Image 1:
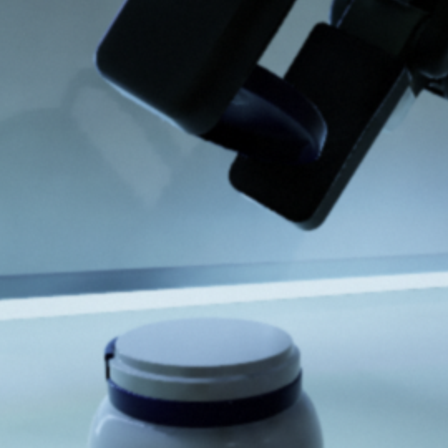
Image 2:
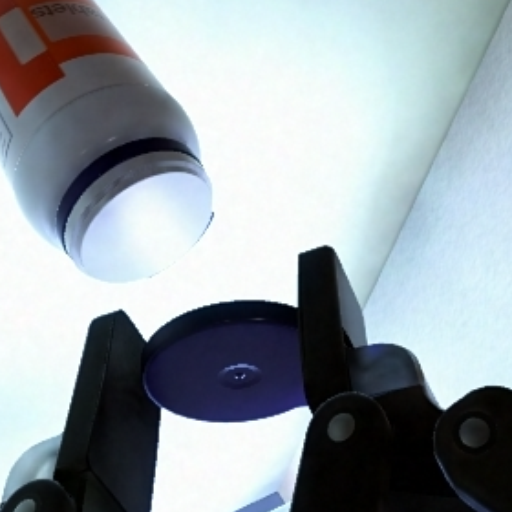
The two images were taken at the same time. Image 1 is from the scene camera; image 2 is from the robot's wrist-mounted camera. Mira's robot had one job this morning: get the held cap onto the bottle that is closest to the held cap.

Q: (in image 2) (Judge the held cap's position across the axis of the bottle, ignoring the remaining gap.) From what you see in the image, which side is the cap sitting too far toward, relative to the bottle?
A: The right

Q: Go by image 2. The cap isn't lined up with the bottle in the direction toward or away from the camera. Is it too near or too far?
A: Too near

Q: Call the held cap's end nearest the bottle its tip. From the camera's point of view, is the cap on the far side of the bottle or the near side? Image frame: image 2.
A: The near side

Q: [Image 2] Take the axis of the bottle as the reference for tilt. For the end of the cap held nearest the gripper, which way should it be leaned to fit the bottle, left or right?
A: right

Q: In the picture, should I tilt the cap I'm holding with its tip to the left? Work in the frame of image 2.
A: Yes
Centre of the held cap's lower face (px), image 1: x=213, y=115
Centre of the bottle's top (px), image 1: x=205, y=338
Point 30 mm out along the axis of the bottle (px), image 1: x=202, y=183
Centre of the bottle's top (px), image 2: x=150, y=230
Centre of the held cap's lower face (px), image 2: x=240, y=355
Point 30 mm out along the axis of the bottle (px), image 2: x=210, y=324
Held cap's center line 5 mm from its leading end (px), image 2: x=242, y=378
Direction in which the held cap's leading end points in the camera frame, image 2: [-0.07, -0.64, 0.76]
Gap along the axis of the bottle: 41.8 mm
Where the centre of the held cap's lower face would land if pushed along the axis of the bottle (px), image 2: x=150, y=217
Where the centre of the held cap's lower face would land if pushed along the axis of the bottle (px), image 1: x=216, y=343
